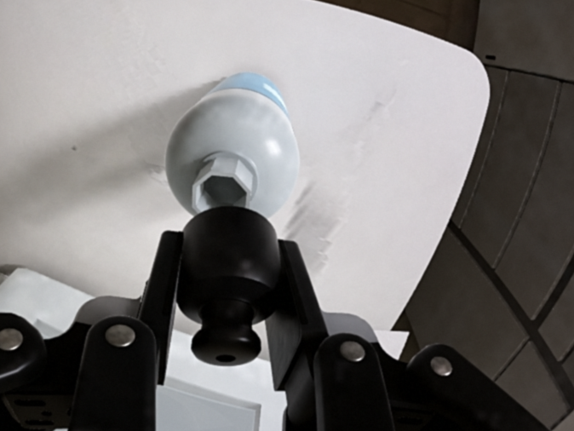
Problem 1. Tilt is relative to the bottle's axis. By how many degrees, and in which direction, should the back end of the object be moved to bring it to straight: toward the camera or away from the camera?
13°, toward the camera

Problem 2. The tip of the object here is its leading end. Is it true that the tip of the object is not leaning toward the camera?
No

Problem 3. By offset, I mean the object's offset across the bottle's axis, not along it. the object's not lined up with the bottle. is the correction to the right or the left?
to the left

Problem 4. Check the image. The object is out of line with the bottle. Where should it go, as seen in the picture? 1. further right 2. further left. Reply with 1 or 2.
2

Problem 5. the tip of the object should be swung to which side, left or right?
right

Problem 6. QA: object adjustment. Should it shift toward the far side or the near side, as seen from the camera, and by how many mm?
Far side, 1.5 mm

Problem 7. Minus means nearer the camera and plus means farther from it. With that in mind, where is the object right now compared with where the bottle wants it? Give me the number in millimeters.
-1.5 mm

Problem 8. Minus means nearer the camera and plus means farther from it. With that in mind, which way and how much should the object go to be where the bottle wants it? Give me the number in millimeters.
+1.5 mm
